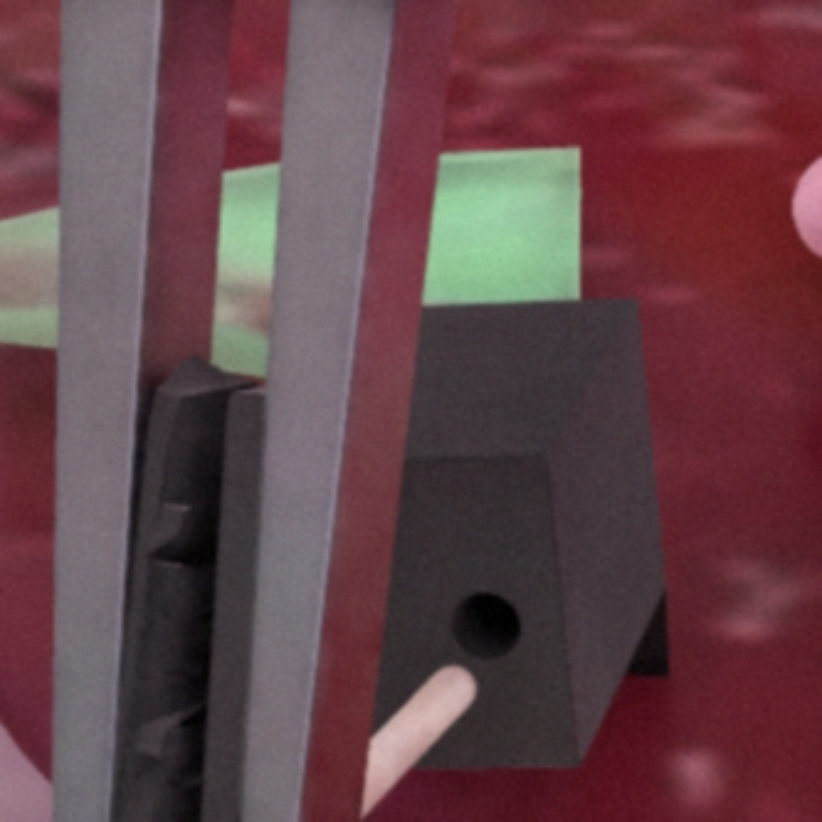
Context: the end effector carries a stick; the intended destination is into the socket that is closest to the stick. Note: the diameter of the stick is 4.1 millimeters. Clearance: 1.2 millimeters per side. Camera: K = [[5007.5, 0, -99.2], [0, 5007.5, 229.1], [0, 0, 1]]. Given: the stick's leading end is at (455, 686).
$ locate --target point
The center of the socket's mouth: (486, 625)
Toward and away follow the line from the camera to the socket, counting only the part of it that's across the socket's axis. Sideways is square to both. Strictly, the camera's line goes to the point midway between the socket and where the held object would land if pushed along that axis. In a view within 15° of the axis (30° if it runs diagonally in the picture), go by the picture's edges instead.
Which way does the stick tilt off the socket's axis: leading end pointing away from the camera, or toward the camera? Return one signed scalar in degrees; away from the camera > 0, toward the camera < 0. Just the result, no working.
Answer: +6

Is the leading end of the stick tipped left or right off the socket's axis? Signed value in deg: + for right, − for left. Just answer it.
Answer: +5

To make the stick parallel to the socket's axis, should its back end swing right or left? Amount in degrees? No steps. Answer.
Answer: right, 5°

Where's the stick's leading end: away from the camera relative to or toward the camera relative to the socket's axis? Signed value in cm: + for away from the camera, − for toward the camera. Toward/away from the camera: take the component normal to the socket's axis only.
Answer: +0.02
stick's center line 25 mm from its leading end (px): (388, 755)
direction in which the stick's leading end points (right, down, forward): [0.34, -0.16, 0.93]
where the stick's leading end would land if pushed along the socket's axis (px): (487, 628)
